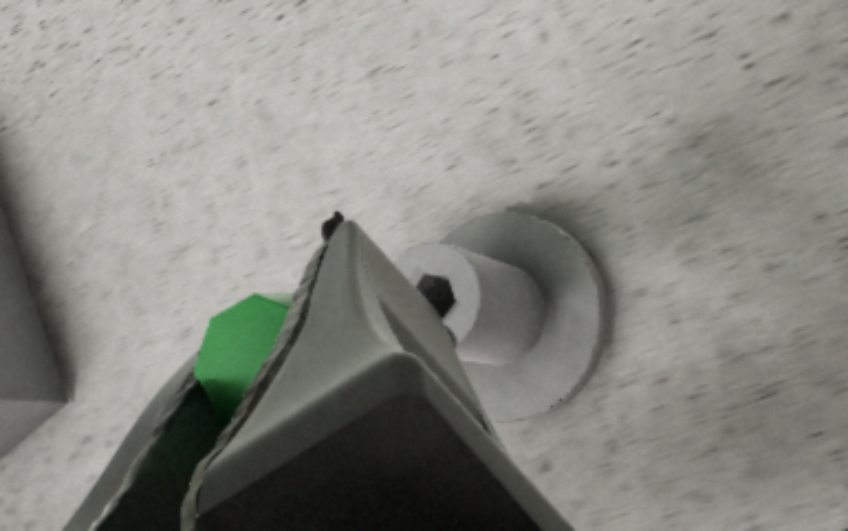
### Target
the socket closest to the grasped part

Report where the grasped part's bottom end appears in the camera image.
[449, 342]

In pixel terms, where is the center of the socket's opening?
[429, 296]

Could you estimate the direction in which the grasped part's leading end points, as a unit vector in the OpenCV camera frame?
[0.37, 0.17, 0.91]

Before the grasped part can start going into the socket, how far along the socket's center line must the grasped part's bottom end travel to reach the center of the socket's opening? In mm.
14 mm

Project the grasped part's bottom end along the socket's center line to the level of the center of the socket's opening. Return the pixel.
[483, 348]

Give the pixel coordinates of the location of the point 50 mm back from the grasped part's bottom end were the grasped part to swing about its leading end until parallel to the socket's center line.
[289, 313]

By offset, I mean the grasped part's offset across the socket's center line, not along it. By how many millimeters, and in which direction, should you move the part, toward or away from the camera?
14 mm away from the camera

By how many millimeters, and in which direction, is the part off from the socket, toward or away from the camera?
14 mm toward the camera

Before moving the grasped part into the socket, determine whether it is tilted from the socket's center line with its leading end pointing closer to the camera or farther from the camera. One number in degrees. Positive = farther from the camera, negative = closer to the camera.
9

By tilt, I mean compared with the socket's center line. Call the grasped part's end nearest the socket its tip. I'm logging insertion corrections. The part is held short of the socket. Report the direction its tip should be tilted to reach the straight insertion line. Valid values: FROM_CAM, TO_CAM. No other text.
TO_CAM

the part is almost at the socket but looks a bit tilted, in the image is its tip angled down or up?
its tip is angled up.

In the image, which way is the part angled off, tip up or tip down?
Tip up
